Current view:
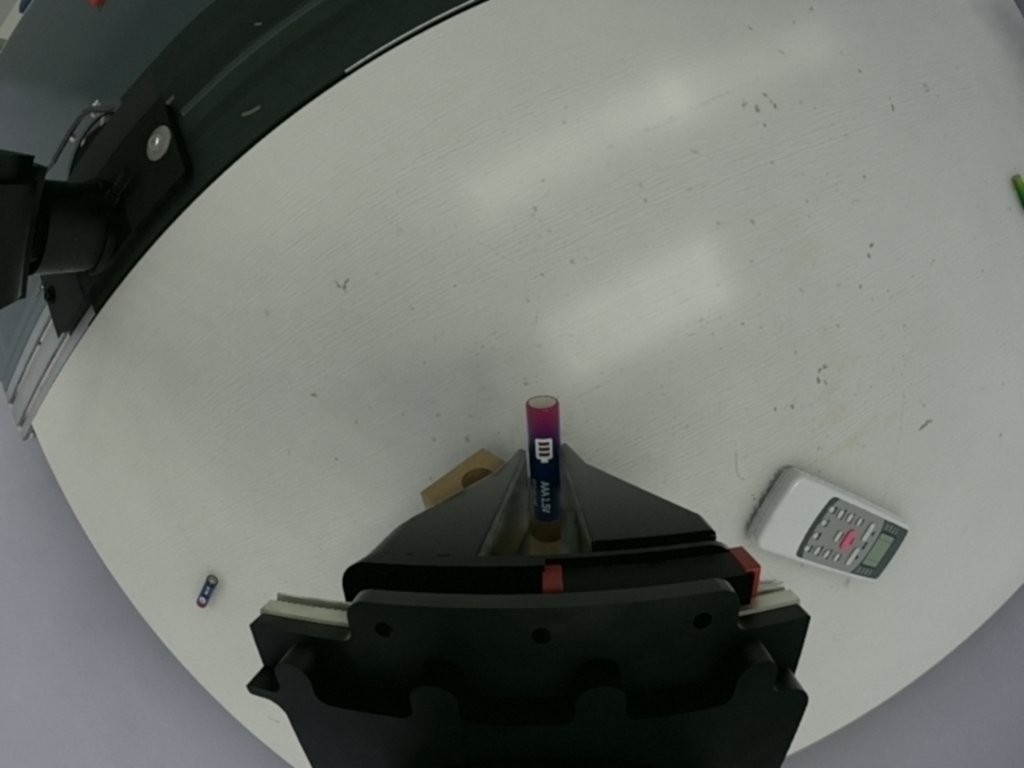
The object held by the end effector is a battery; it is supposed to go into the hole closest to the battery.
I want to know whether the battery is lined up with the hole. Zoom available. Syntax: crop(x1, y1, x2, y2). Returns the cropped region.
crop(450, 380, 630, 560)
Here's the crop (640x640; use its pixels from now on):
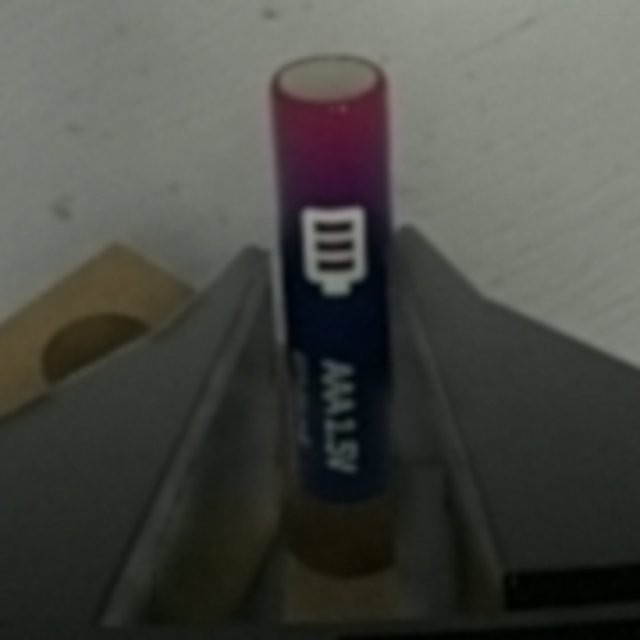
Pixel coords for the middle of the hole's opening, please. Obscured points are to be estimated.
[349, 522]
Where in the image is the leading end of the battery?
[347, 483]
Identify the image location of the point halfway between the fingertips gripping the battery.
[342, 376]
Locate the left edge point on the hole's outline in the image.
[279, 524]
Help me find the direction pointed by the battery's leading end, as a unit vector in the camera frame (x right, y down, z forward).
[0.08, 0.91, 0.41]
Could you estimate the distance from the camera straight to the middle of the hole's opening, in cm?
15.8 cm
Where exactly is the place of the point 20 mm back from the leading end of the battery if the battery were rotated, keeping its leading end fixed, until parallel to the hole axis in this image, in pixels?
[343, 344]
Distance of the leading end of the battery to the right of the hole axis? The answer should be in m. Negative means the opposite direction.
-0.0001
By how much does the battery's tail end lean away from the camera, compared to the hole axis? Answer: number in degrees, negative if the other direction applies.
10
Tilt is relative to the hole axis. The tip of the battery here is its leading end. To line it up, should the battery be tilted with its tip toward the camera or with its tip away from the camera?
Tilt it 10° with its tip away from the camera.
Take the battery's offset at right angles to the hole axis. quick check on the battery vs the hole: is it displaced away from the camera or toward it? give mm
away from the camera, 1.7 mm
